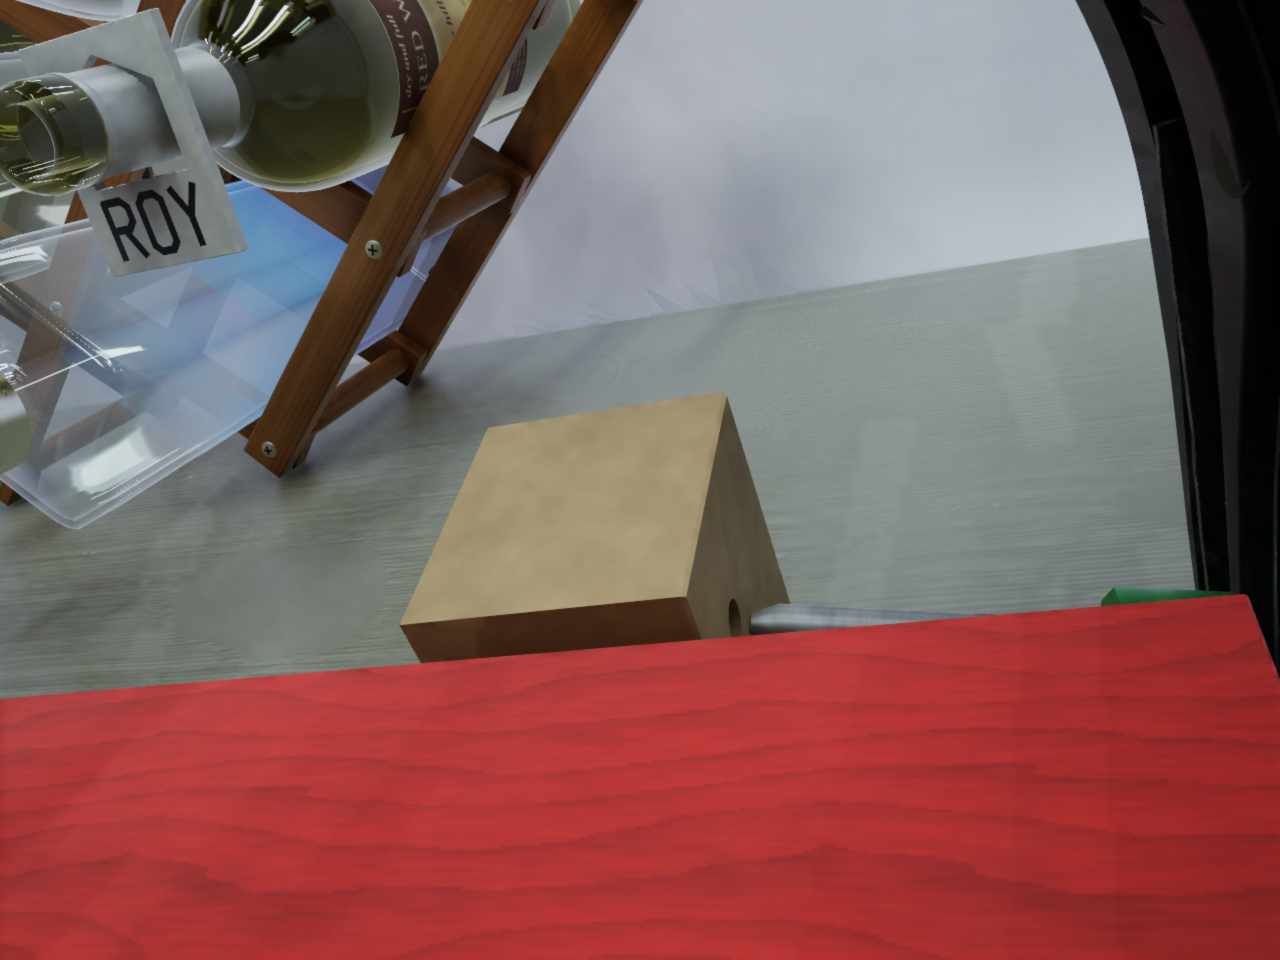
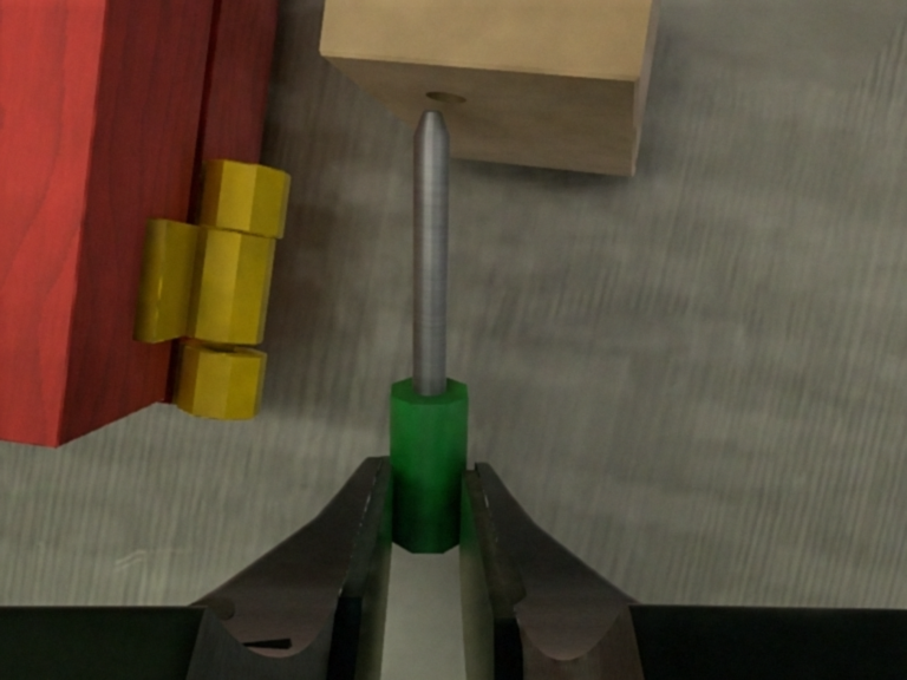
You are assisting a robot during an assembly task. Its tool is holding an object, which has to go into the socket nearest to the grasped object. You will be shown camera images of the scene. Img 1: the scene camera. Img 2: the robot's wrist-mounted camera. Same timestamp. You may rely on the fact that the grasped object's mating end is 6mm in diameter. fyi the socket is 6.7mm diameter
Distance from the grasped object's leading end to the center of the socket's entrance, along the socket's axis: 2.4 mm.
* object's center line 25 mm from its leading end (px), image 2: (430, 262)
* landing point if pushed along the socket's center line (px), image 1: (731, 625)
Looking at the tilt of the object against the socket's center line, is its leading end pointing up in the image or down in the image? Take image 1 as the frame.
up
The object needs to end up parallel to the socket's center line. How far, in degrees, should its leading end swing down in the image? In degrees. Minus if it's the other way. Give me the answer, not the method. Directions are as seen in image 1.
8.2
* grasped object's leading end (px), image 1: (748, 624)
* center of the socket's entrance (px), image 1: (735, 622)
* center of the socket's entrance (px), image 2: (446, 97)
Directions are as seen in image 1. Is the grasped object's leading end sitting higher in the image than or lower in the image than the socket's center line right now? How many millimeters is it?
0 mm
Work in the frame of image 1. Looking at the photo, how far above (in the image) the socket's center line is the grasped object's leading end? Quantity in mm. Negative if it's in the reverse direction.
0
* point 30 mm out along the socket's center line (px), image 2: (420, 282)
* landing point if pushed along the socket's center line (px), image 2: (434, 94)
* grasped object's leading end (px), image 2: (432, 110)
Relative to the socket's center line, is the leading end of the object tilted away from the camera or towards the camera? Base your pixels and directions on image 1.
towards
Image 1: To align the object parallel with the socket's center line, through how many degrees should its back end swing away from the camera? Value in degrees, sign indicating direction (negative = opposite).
-12.9
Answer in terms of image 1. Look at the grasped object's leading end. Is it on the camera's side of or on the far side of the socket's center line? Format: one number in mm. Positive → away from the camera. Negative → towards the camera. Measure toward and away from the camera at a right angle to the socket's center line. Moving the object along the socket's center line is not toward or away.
-2
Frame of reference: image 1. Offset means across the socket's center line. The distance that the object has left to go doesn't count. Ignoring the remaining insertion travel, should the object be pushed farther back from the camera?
Yes.
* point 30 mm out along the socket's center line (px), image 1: (953, 602)
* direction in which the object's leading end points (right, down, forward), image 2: [0.02, -0.95, -0.31]
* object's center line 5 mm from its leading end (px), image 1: (785, 625)
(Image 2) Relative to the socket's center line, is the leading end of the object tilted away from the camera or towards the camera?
towards
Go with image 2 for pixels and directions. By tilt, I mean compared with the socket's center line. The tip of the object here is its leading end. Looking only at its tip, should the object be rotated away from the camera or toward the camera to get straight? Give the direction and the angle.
Away from the camera, 13.5°
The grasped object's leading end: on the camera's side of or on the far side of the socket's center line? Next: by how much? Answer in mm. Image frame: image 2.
1 mm to the camera's side
